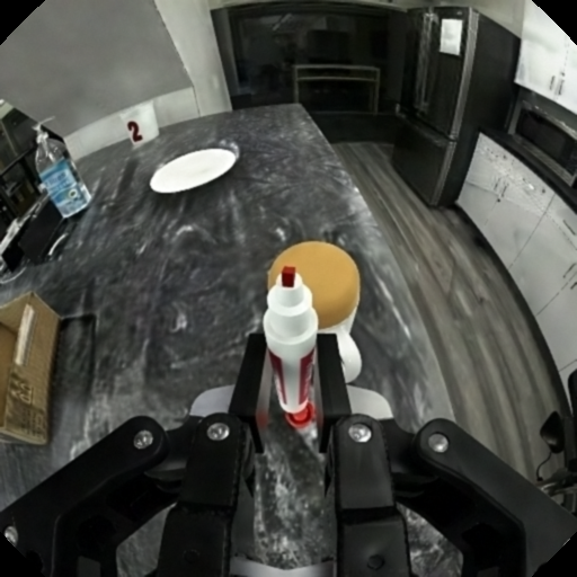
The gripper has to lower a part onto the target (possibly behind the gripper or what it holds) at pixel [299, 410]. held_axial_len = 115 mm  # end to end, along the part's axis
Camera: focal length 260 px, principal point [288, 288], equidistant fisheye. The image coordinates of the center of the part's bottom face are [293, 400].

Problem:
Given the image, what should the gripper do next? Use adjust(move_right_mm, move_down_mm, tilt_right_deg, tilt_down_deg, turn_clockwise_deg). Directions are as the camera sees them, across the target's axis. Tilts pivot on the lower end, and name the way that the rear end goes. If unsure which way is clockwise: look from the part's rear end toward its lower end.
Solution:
adjust(3.5, 6.3, -2, 3, 0)

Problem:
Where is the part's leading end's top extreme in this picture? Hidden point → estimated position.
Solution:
[293, 387]

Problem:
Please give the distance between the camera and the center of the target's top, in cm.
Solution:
16.6 cm

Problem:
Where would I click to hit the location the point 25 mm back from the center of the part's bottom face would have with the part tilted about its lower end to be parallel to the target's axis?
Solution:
[291, 390]

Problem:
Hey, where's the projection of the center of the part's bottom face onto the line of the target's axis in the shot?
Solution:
[299, 409]

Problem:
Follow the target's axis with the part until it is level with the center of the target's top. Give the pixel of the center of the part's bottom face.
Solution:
[293, 401]
